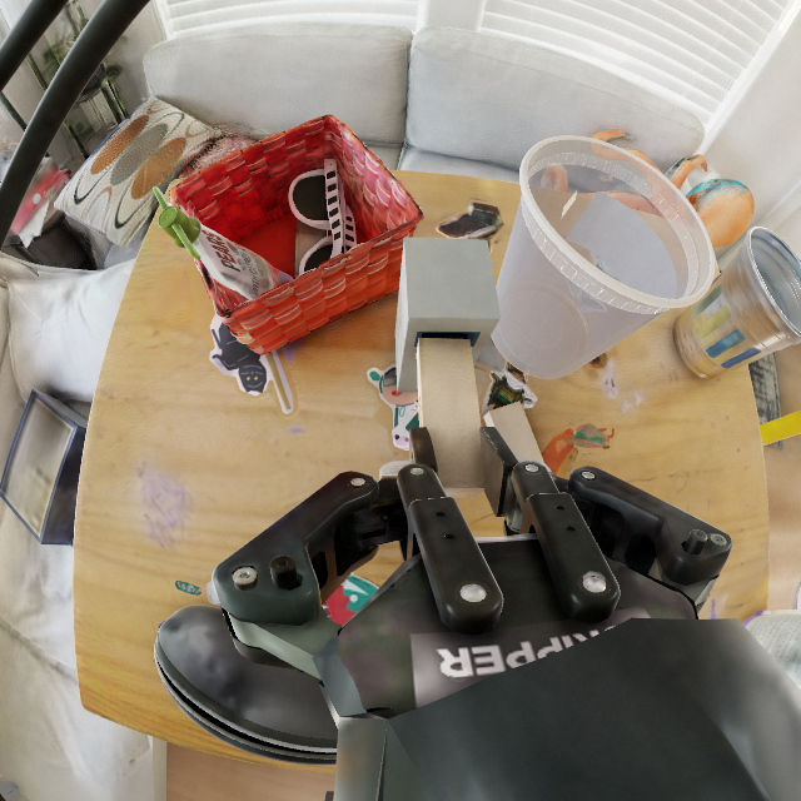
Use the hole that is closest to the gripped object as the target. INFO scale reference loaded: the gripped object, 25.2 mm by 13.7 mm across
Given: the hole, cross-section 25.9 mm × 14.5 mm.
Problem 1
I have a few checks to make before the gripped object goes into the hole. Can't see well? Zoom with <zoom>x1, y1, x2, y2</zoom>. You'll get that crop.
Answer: <zoom>310, 280, 550, 520</zoom>
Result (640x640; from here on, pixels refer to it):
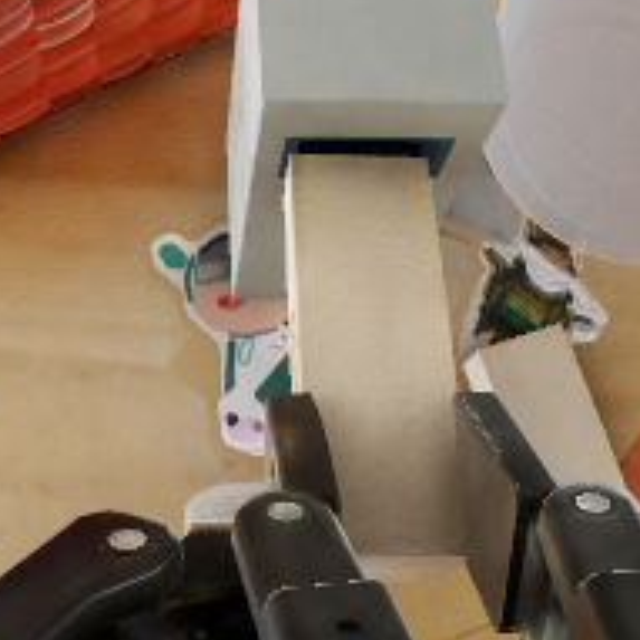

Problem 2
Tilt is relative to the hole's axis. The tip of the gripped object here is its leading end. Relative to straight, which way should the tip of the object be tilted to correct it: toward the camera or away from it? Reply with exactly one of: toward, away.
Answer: toward

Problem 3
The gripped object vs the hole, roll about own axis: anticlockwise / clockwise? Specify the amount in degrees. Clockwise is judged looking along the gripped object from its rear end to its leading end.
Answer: 0 degrees

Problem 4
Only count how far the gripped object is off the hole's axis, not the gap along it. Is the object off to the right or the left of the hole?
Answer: It's off to the left.

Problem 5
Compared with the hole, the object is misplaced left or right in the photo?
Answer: Left

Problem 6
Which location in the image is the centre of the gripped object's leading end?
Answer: [354, 177]

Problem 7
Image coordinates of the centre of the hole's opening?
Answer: [365, 158]

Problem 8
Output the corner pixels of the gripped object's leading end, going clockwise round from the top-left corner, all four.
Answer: [289, 152], [427, 156], [414, 200], [283, 197]

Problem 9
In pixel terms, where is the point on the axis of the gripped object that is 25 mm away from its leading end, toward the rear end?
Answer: [364, 293]

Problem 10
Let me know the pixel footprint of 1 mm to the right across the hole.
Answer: 5.4

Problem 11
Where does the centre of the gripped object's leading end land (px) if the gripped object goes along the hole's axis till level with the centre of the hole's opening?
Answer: [352, 159]
